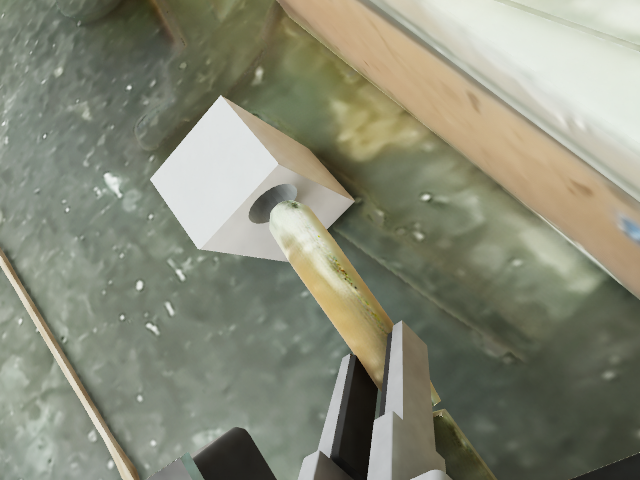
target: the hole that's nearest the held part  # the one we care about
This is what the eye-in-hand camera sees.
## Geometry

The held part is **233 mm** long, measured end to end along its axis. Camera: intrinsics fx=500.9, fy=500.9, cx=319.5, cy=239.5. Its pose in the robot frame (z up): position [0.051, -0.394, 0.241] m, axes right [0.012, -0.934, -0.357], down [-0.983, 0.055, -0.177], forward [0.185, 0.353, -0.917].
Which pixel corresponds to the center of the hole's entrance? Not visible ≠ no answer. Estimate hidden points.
(273, 204)
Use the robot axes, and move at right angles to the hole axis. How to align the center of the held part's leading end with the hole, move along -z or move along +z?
+z
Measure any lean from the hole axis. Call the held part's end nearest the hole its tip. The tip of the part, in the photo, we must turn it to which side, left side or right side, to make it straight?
left
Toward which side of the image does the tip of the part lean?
Right
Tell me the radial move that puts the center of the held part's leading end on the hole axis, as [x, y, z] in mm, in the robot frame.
[-1.0, 1.1, 2.4]
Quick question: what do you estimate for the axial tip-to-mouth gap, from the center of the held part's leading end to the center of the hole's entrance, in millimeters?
3.2
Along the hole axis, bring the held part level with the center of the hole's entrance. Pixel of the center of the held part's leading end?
(278, 203)
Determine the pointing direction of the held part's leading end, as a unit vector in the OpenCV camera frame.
[-0.54, -0.75, 0.38]
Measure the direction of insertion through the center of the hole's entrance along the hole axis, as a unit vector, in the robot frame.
[0.77, 0.64, 0.00]
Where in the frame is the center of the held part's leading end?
(282, 208)
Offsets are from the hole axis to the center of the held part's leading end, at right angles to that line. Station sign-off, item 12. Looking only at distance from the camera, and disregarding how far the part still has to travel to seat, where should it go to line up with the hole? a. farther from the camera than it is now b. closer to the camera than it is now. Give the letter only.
b
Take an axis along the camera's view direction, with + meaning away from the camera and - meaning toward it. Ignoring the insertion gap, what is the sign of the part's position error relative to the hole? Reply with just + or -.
+
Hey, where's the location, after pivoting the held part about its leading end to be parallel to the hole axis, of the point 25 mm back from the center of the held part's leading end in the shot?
(318, 252)
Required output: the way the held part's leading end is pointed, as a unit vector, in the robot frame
[0.80, 0.59, -0.03]
